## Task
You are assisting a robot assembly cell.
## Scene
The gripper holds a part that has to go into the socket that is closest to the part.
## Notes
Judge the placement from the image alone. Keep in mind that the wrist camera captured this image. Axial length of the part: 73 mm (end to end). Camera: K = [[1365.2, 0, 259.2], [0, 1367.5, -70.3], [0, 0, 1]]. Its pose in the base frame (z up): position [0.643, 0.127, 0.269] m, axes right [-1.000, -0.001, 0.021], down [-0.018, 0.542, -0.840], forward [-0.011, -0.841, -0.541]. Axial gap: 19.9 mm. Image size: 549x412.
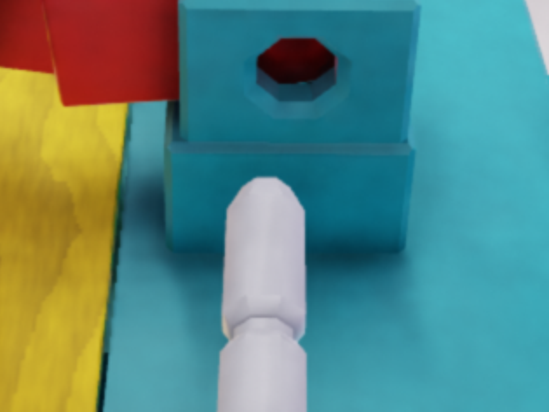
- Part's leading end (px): [266, 192]
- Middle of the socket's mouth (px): [297, 77]
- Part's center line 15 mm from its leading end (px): [264, 307]
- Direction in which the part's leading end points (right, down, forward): [0.02, -0.59, 0.80]
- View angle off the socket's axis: 39°
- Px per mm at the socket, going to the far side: 6.6
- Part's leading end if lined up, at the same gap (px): [302, 196]
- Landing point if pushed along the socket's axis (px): [265, 72]
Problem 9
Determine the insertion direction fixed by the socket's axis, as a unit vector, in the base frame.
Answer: [0.00, -1.00, 0.01]
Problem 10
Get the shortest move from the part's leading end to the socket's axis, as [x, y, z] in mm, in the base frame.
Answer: [-3.8, 0.0, -0.6]
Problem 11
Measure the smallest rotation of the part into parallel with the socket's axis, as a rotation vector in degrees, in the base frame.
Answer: [3, 0, 1]
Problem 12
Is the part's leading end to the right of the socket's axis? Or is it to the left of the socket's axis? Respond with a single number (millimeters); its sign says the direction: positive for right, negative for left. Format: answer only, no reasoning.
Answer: -3.8
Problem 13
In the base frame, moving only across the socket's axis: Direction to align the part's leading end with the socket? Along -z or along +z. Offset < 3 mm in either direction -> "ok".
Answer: ok
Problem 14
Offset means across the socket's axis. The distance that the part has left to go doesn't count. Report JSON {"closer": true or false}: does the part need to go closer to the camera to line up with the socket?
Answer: {"closer": false}
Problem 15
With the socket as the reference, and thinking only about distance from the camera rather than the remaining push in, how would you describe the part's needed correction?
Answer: Further from the camera
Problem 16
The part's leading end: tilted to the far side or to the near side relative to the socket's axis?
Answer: Near side
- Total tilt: 4°
